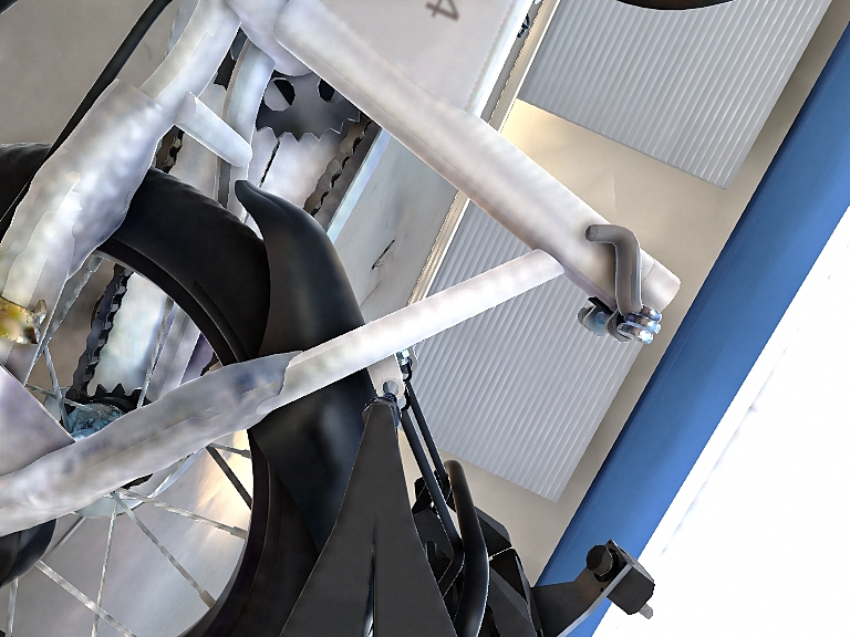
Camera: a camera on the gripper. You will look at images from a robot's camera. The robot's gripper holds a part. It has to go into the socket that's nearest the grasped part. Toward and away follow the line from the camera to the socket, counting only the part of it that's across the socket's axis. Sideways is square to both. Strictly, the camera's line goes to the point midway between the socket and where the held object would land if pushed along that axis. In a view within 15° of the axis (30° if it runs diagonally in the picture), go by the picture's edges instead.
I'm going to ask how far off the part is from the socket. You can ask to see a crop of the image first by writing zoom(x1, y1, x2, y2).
zoom(330, 330, 450, 450)
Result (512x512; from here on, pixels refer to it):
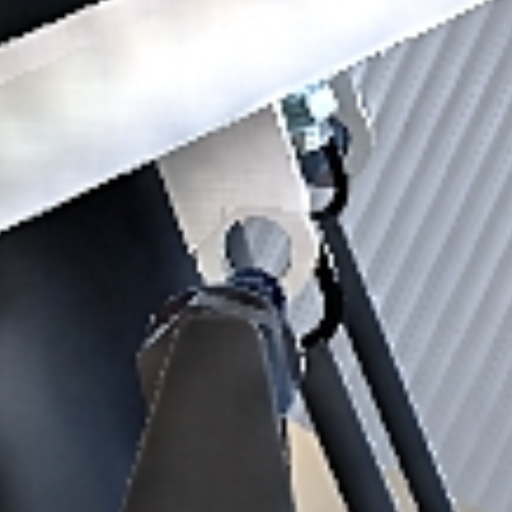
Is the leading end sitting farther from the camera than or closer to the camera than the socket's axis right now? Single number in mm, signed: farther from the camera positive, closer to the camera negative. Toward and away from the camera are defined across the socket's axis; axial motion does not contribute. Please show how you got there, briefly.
Leading end at (252, 302), socket at (255, 252)
Gap along the axis ≈ 27.1 mm
Pushed straight in, it lands at (287, 226)
Its miss has a component of 36.9 px closer to the camera
Scale that way ≈ 9.8 px/mm
Offset = 36.9 / 9.8 = 3.8 mm
Answer: -3.8
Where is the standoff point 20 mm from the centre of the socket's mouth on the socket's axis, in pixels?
(226, 308)
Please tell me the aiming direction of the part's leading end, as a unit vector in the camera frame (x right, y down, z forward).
[0.04, -0.05, 1.00]
